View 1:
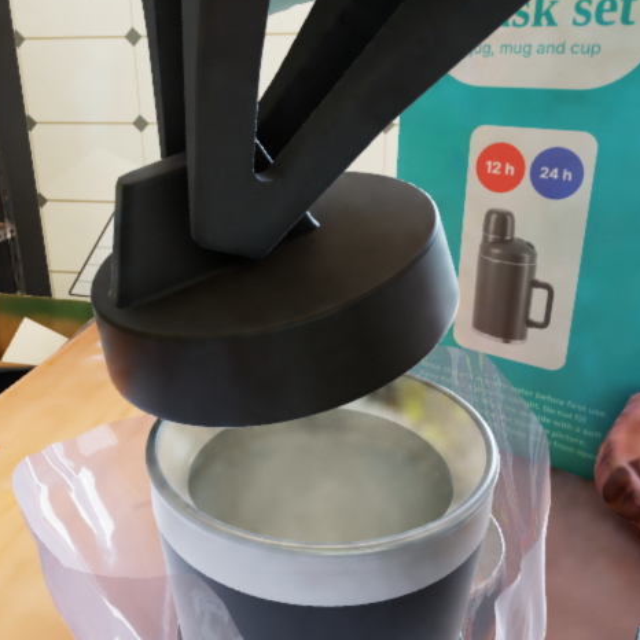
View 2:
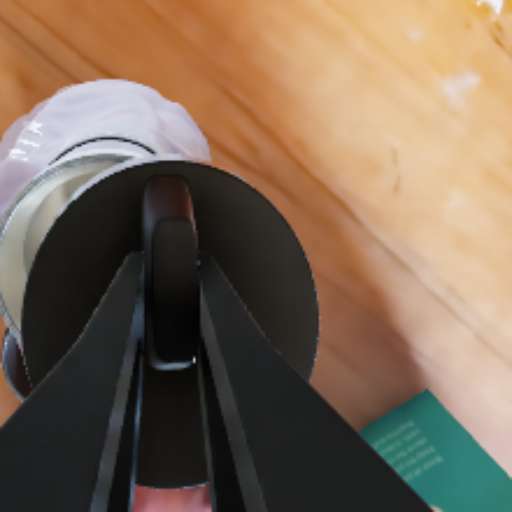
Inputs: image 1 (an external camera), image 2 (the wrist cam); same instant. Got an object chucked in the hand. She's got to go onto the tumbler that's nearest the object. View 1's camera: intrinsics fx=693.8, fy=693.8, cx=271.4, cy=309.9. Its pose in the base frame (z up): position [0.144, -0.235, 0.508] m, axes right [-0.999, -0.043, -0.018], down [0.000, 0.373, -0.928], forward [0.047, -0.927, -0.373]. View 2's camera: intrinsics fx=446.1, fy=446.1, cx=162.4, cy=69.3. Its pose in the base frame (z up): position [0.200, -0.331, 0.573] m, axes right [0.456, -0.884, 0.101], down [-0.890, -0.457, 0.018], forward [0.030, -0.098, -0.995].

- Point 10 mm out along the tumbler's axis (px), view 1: [319, 386]
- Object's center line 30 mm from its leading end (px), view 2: [177, 331]
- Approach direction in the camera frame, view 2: [-0.10, -0.02, 0.99]
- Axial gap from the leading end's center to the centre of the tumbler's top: 1.97 cm
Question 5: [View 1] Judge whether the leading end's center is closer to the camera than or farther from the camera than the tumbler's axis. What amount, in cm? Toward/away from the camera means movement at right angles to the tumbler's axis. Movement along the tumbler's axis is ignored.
Farther, 1.54 cm
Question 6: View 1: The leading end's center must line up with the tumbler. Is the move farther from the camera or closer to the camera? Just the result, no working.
Closer
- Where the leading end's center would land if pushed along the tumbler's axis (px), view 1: [279, 393]
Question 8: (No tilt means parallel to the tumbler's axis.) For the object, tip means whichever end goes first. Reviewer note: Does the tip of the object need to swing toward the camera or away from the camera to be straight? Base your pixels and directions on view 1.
The tip needs to swing 9° toward the camera.
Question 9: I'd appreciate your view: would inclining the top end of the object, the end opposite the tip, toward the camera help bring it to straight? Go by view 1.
No
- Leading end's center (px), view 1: [278, 311]
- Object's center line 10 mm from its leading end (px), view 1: [267, 270]
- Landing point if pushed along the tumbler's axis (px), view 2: [161, 261]
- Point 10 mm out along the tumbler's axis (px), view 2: [104, 281]
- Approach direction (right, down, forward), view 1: [0.02, 0.93, 0.37]
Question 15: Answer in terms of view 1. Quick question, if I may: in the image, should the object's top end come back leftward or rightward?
It should come back 12° rightward.
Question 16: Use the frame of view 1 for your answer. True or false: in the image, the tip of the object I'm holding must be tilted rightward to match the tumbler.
False
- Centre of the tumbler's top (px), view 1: [319, 430]
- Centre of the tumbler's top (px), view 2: [105, 265]
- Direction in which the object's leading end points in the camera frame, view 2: [-0.06, 0.23, 0.97]
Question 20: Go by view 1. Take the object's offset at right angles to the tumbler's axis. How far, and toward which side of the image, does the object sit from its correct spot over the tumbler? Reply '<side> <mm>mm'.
left 8.3mm
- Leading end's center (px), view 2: [168, 293]
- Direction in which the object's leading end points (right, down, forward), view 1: [0.22, 0.84, 0.49]
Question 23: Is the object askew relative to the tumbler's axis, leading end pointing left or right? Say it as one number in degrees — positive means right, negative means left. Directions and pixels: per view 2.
1
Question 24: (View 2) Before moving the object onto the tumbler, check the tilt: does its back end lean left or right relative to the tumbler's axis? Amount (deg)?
Left, 1°
